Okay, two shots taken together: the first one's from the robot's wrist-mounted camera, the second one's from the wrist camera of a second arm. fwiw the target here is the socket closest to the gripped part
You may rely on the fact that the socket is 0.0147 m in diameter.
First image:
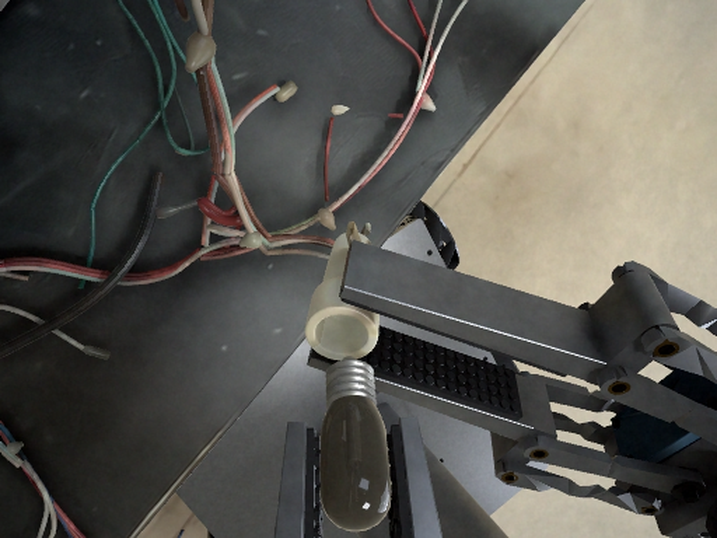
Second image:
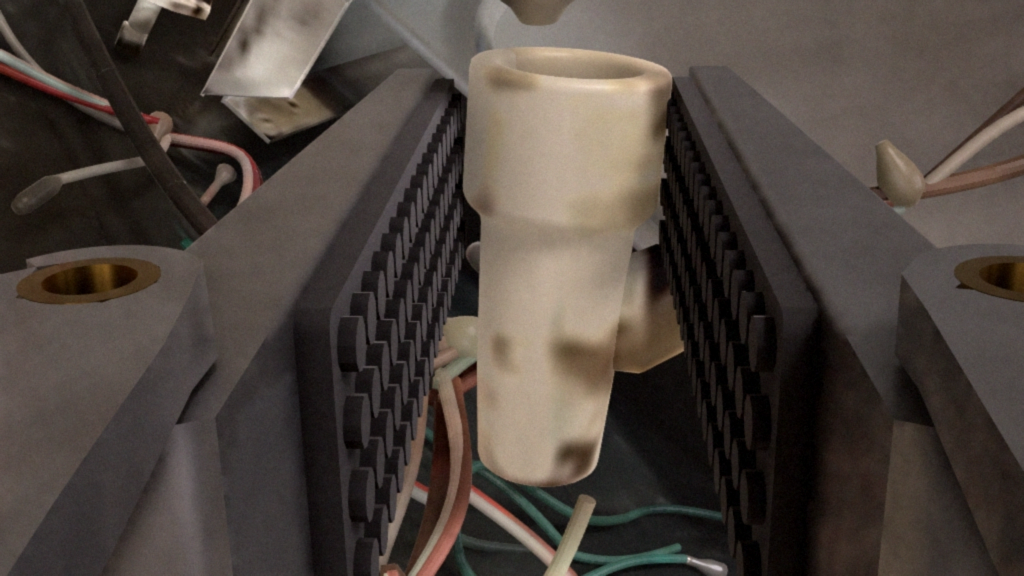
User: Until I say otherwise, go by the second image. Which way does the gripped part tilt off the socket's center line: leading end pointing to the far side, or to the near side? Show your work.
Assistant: If it were straight, the gripped part would be seen about 82° from end-on
It's seen about 73° from end-on
Its rear end leans 82 - 73 = 9° to the near side, so its leading end points to the far side
Answer: Far side
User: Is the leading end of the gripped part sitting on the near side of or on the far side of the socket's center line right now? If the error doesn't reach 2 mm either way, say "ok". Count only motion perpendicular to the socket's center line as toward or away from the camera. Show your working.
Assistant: The second image: leading end at (538, 21), socket at (571, 63)
The first image: leading end at (349, 359), socket at (341, 335)
Let g be the gap along the axis, d the offset away from the second image's camera, and s the offset to the right in the second image
s ≈ -3.7 mm
In the second image it looks 3.9 mm out along the axis: 0.99 g + 0.17 d = 3.9
In the first image it looks 3.2 mm across the axis (right is positive): -0.97 d + 0.24 s = 3.2
Solving: g = 4.7 mm, d = -4.2 mm
Answer: Near side
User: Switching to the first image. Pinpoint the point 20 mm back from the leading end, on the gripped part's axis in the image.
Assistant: (352, 422)
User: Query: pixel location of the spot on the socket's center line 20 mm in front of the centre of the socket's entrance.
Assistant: (334, 388)
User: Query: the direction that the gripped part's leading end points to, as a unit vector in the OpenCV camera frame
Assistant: [-0.06, -0.68, 0.73]
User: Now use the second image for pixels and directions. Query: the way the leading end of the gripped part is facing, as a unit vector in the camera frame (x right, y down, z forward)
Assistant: [0.03, 0.87, 0.50]
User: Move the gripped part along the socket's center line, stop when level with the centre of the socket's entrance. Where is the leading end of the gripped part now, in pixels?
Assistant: (535, 67)
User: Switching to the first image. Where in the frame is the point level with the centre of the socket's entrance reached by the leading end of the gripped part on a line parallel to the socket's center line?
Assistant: (350, 348)
